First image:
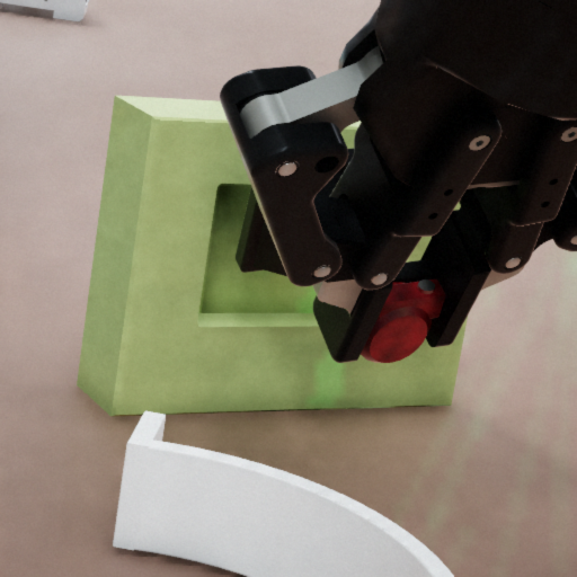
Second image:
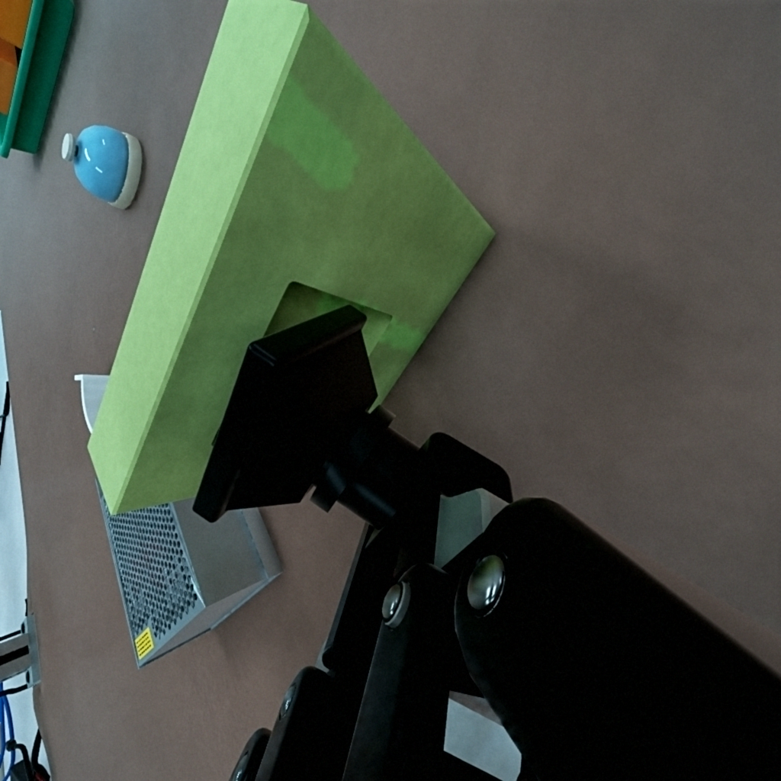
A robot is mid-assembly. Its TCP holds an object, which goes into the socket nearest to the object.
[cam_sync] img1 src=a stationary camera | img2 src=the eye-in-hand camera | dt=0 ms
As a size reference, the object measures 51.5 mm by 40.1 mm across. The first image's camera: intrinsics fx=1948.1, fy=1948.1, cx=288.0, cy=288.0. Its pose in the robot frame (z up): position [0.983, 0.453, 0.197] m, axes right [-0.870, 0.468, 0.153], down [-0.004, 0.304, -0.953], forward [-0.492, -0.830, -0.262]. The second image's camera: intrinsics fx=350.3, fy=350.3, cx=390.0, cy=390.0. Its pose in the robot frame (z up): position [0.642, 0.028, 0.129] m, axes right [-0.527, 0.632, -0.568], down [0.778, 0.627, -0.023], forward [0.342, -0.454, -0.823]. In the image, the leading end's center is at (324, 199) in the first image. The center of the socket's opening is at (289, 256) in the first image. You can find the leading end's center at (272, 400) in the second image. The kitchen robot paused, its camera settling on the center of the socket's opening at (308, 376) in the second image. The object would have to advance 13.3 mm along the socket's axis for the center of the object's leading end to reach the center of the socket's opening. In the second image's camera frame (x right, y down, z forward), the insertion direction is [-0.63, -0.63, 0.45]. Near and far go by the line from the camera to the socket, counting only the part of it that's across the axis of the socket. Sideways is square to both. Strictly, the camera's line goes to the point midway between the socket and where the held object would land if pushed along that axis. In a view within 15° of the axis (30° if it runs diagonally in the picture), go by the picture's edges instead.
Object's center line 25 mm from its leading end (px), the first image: (356, 256)
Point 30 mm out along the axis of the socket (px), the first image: (337, 286)
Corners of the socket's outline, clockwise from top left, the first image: (217, 183), (379, 188), (356, 325), (196, 327)
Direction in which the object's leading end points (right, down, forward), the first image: [-0.36, -0.68, 0.63]
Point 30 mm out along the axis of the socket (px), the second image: (364, 440)
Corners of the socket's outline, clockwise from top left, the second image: (290, 279), (393, 315), (320, 434), (209, 447)
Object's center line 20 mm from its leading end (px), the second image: (336, 446)
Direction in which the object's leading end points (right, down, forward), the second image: [-0.82, -0.57, 0.06]
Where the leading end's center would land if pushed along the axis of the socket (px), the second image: (248, 369)
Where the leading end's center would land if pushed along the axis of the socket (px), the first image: (303, 187)
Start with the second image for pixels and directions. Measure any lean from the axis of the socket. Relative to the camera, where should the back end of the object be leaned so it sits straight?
Toward the camera
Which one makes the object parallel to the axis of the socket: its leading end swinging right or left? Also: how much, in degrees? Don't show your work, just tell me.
15° right
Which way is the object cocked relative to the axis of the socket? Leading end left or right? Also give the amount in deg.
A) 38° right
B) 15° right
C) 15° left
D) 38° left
C
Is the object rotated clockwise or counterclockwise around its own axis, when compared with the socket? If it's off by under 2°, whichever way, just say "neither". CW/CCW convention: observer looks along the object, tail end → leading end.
Counterclockwise
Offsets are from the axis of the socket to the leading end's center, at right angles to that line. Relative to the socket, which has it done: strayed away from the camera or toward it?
toward
